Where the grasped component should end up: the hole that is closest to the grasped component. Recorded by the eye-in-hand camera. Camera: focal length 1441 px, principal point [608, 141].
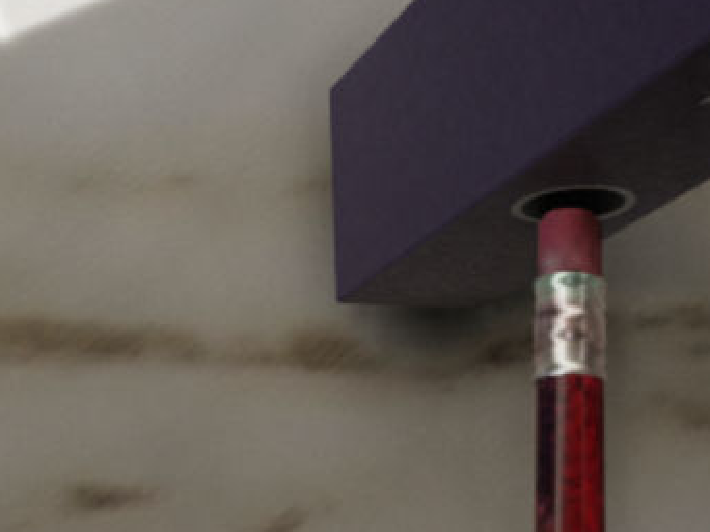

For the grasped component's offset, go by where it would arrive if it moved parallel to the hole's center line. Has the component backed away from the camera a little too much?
No
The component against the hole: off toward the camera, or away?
toward the camera
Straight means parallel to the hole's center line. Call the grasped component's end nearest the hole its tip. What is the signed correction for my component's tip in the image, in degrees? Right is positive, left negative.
-5°
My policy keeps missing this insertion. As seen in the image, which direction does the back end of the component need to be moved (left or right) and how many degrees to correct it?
Right, 5 degrees
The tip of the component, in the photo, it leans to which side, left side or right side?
right
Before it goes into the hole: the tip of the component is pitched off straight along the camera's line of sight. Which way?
Away from the lens
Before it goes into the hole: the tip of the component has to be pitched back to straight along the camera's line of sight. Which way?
Toward the lens
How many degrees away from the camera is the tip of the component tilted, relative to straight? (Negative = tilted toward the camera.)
5°
